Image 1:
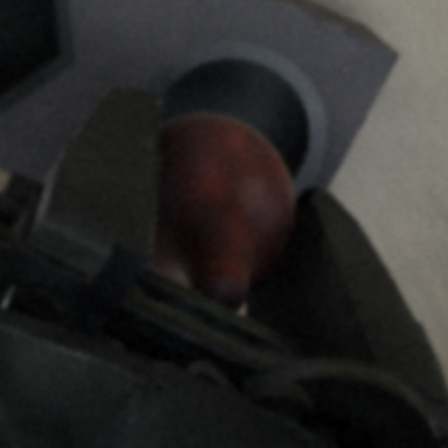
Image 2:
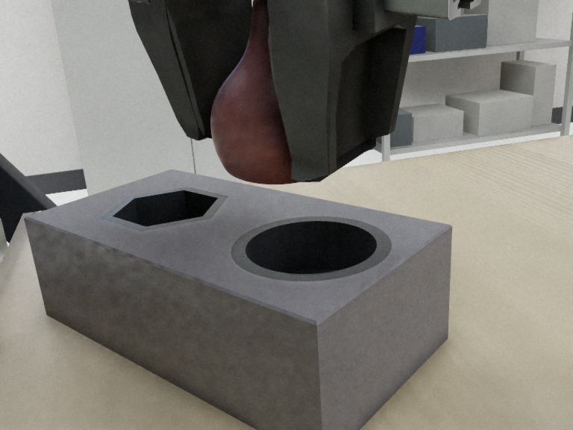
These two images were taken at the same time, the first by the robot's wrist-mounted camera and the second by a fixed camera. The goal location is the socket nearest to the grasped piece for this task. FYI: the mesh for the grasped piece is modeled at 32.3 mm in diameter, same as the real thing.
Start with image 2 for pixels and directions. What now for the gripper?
Swing the grasped piece's back end 9° to the far side, pivoting on its leading end. Move the grasped piece 6.7 mm right. Then guide it straight in.
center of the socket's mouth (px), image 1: (230, 134)
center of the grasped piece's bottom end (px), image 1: (202, 178)
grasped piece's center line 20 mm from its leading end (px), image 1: (210, 232)
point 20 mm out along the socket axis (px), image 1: (234, 163)
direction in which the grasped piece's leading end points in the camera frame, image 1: [0.02, -0.30, 0.95]
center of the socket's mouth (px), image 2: (310, 244)
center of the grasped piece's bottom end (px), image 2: (279, 160)
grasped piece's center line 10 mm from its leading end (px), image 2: (277, 122)
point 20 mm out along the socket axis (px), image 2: (306, 172)
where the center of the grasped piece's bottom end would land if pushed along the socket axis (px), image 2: (285, 246)
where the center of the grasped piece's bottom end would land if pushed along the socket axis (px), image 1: (201, 142)
